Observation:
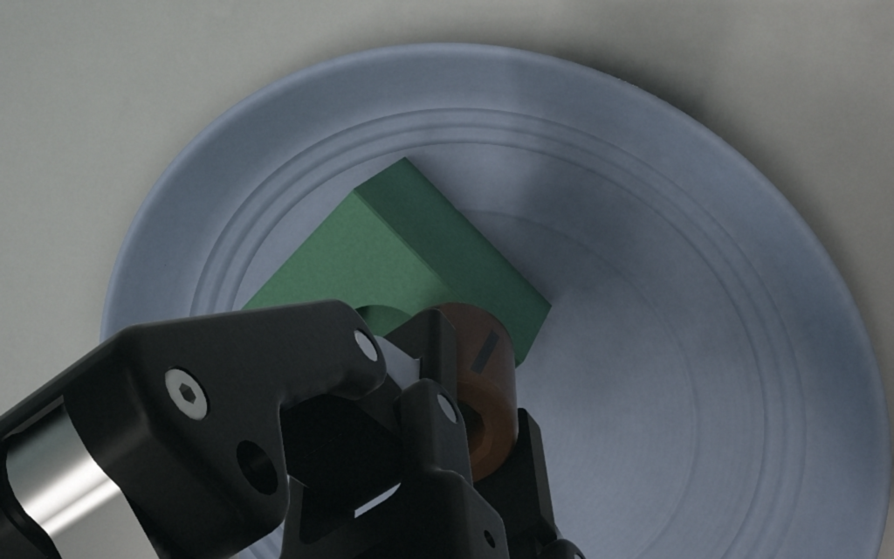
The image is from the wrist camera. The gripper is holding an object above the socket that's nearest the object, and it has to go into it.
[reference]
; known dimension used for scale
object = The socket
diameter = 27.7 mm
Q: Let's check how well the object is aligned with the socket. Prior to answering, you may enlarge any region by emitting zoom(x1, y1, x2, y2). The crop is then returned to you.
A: zoom(200, 109, 650, 559)
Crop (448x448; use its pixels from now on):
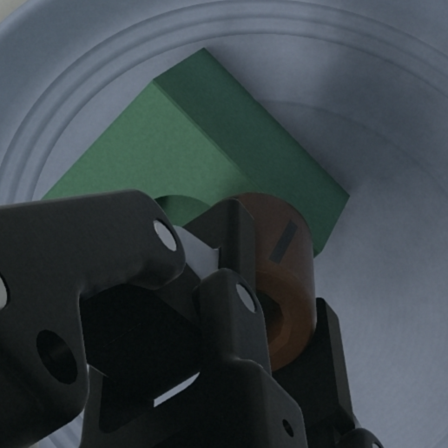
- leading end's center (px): (253, 240)
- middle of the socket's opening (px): (181, 251)
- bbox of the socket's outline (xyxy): [125, 194, 239, 307]
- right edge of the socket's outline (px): (240, 258)
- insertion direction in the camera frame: [0.27, -0.31, 0.91]
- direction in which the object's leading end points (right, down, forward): [0.03, -0.43, 0.90]
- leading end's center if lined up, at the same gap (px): (174, 260)
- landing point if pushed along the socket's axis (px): (259, 231)
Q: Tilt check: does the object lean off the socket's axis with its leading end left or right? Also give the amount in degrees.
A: 13° left
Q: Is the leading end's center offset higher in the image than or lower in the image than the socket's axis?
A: higher
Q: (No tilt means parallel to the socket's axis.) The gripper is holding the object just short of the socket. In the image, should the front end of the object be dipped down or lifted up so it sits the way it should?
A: down
